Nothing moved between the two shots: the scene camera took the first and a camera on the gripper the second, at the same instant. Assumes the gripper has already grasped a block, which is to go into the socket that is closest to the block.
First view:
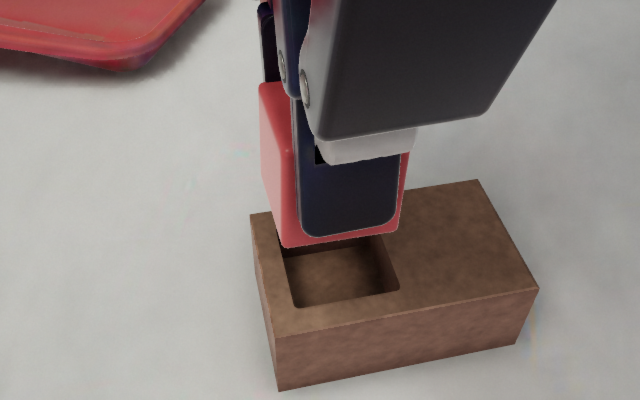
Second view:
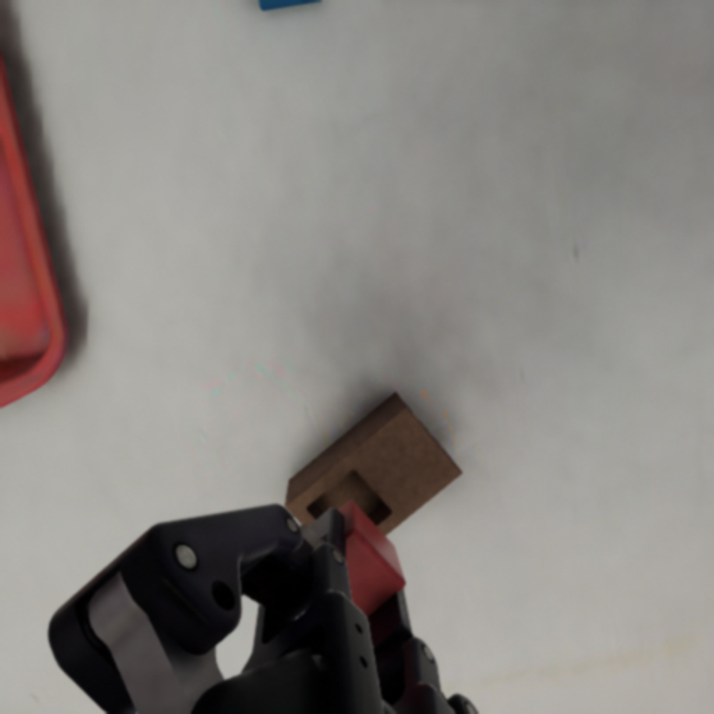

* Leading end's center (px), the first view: [326, 203]

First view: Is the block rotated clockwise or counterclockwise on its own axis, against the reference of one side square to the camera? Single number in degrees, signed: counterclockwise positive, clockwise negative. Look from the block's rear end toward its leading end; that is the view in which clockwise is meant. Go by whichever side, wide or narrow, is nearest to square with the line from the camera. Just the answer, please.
17
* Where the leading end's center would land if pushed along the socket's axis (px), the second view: [344, 516]
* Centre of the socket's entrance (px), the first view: [335, 257]
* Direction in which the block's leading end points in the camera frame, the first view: [-0.04, 0.75, 0.66]
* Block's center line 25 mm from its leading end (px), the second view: [350, 577]
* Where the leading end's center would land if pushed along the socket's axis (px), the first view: [324, 261]
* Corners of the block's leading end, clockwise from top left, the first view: [259, 175], [363, 161], [398, 233], [282, 251]
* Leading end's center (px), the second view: [348, 545]
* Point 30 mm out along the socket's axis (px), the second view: [354, 546]

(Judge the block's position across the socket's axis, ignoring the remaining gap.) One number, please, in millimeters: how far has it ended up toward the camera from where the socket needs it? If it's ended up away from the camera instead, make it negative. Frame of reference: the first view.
+2 mm

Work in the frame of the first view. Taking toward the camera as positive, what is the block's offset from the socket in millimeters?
2 mm

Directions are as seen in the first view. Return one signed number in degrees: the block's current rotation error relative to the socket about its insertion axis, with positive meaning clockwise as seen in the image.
-2

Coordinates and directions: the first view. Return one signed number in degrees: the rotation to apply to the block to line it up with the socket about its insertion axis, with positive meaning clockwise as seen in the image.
2
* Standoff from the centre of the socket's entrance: 24 mm

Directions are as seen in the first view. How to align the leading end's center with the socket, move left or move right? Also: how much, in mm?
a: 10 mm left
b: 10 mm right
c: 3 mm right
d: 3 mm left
c

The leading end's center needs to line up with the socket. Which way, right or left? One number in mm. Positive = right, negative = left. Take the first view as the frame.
3

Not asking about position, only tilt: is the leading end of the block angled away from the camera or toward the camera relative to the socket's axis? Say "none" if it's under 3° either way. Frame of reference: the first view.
Toward

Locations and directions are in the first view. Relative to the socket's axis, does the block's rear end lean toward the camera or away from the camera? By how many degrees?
Away, 5°
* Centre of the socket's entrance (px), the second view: [349, 510]
